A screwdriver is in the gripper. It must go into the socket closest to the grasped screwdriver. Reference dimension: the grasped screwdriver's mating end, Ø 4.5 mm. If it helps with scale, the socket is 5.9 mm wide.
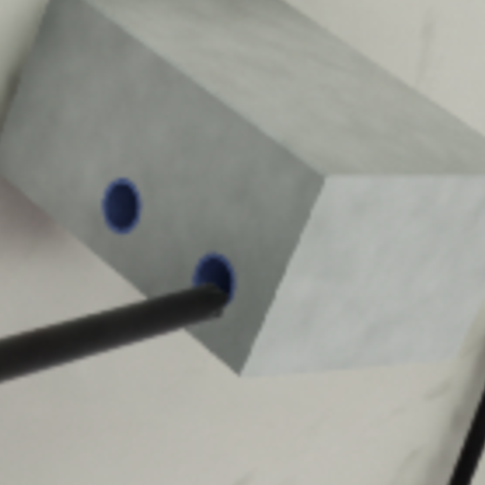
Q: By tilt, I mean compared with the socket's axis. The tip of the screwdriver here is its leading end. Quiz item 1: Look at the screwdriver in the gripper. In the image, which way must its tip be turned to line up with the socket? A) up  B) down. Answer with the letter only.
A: B

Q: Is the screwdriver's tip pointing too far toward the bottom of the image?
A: No

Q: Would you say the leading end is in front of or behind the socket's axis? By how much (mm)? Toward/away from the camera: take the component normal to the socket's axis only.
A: in front, 5.6 mm

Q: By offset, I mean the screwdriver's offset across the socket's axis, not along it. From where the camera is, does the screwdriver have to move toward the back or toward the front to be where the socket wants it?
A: back

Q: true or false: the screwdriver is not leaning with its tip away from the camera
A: false

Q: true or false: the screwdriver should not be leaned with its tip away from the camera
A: true
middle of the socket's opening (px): (214, 282)
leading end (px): (224, 297)
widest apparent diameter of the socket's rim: 47 px
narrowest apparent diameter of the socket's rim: 34 px
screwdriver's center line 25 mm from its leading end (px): (134, 322)
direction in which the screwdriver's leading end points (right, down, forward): [0.49, -0.15, 0.86]
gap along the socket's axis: 4.2 mm
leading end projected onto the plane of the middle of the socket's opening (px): (248, 296)
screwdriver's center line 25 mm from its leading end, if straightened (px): (73, 305)
